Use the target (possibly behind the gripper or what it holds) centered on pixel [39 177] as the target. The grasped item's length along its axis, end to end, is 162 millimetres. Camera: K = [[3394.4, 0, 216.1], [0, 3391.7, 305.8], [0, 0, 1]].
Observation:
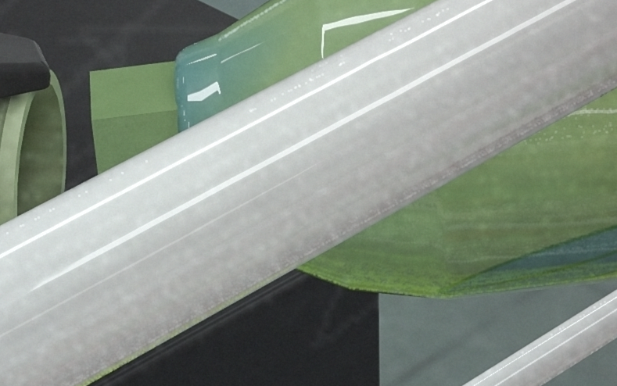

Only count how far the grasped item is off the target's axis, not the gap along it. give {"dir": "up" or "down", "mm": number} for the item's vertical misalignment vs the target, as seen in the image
{"dir": "up", "mm": 3.6}
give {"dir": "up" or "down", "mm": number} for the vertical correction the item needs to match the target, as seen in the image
{"dir": "down", "mm": 3.6}
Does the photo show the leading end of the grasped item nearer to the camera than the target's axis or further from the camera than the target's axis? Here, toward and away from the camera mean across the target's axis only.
nearer
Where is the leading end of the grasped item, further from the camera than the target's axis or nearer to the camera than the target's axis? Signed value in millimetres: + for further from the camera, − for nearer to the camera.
-1.7
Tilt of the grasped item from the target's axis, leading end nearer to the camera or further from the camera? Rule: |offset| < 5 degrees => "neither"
nearer
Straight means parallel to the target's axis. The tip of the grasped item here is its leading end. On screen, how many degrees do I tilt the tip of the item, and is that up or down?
11.1°, up
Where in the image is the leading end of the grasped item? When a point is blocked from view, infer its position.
(102, 157)
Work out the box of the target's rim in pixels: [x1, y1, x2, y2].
[16, 83, 61, 272]
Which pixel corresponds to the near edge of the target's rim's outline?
(17, 175)
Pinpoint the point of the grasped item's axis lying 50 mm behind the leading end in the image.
(441, 118)
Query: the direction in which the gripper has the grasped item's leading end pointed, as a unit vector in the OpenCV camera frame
[-0.99, 0.11, 0.05]
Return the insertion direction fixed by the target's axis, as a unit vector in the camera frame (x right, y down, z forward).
[-0.98, -0.09, 0.17]
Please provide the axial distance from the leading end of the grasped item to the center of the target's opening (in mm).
9.6 mm
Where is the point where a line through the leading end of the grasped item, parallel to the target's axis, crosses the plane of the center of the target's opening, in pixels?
(38, 152)
